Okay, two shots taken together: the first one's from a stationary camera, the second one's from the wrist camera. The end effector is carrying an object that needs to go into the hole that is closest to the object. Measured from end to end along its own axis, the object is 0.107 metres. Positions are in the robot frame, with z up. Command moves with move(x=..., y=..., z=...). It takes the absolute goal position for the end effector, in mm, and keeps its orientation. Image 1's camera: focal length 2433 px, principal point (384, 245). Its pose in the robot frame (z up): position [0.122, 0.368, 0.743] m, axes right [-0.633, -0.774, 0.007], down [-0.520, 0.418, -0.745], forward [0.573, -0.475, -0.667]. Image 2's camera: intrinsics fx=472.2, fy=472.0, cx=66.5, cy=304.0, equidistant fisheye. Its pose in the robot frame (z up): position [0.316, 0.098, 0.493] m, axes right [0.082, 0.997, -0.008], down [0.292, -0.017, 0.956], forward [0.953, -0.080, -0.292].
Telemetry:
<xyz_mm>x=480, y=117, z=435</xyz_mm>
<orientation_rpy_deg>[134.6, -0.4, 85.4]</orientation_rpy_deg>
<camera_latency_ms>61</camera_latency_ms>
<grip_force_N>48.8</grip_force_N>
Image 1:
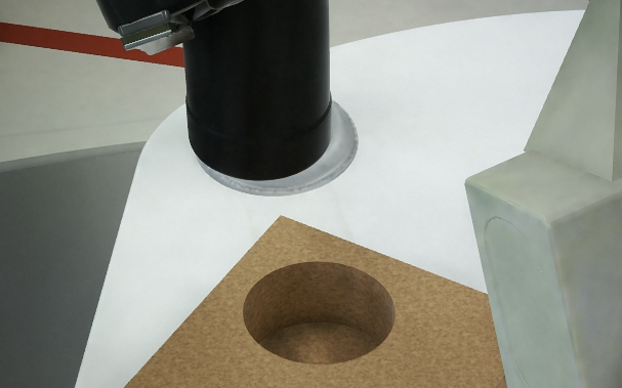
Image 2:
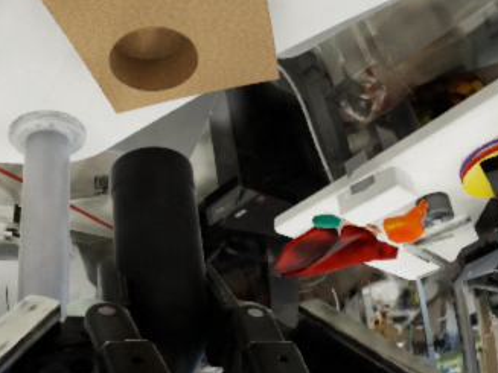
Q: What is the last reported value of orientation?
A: [134.6, -0.4, 85.4]
